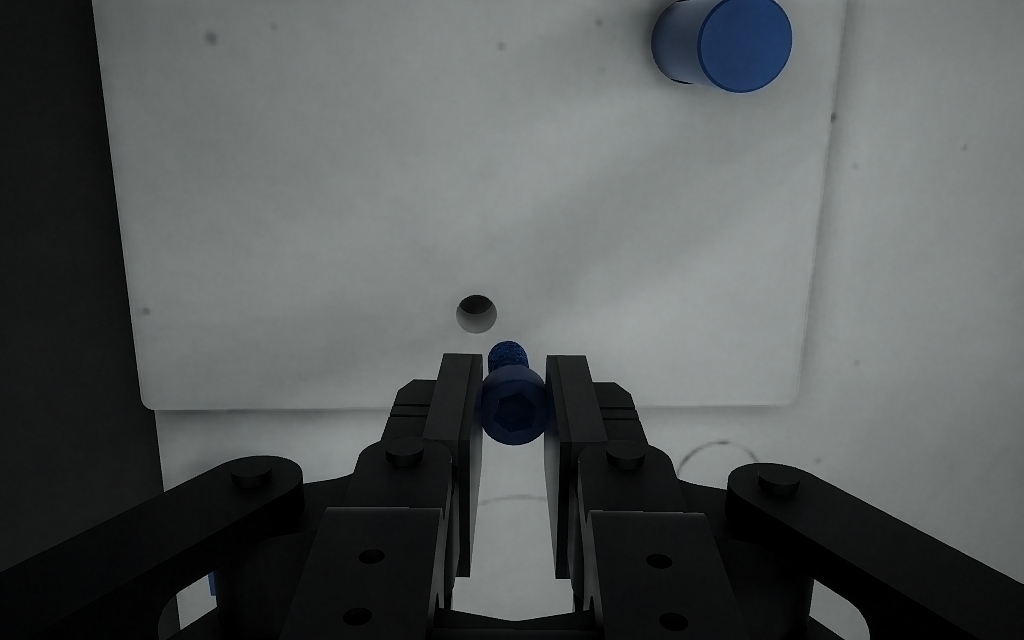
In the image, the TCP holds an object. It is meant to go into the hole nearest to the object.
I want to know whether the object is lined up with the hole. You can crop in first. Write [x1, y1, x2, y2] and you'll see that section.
[420, 240, 610, 430]
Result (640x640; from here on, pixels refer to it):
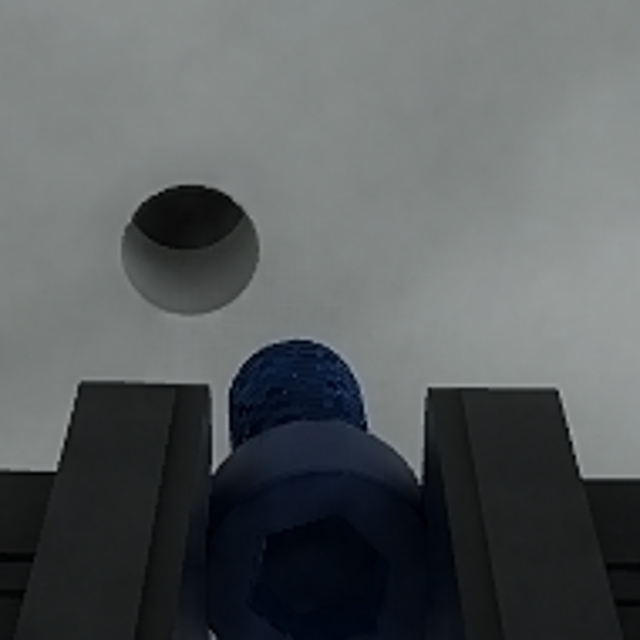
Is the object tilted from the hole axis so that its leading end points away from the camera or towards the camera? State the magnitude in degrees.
away, 1°
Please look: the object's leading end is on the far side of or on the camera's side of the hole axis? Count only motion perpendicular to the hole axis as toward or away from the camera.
far side
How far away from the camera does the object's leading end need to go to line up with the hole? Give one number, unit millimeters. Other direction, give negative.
-4.4
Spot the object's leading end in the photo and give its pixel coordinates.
(295, 402)
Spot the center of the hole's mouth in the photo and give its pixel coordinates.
(190, 251)
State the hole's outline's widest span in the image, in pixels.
135 px
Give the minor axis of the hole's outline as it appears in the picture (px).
127 px
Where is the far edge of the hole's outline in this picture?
(197, 314)
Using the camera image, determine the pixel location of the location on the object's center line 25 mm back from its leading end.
(317, 565)
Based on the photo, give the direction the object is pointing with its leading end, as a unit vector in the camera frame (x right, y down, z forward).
[-0.05, -0.30, 0.95]
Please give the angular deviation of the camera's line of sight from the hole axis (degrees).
18°
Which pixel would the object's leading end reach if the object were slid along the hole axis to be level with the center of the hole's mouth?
(280, 304)
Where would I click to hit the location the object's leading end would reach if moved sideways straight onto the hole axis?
(195, 345)
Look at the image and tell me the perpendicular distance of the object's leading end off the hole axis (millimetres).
7.1 mm
